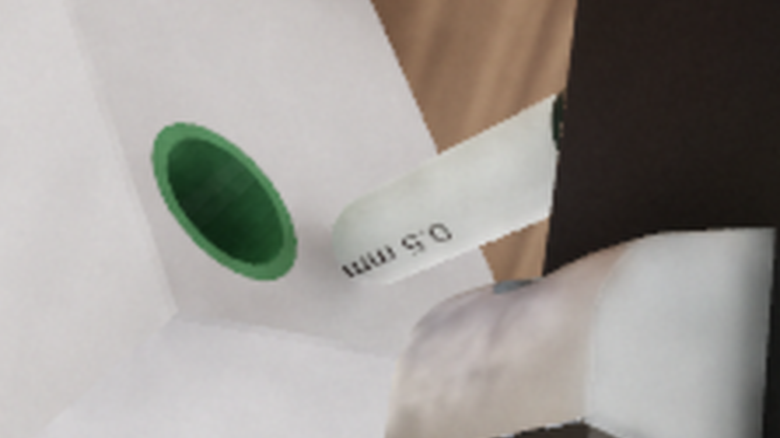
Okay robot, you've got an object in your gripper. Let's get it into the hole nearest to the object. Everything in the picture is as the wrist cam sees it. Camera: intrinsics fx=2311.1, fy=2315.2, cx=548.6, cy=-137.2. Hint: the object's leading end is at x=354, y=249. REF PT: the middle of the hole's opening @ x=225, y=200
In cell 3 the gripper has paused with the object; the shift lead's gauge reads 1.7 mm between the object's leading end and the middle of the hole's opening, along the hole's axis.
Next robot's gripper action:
Swing the object's back end 11 degrees up in the image and 16 degrees farther from the camera, pivoting on its leading end. Move the object 8.5 mm up in the image and 6.5 mm closer to the camera. Then push it straight in.
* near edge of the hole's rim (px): x=193, y=225
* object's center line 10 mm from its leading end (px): x=450, y=204
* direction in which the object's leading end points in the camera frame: [-0.71, 0.41, 0.57]
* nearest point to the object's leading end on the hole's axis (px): x=241, y=186
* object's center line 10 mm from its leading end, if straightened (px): x=450, y=167
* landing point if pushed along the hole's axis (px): x=338, y=262
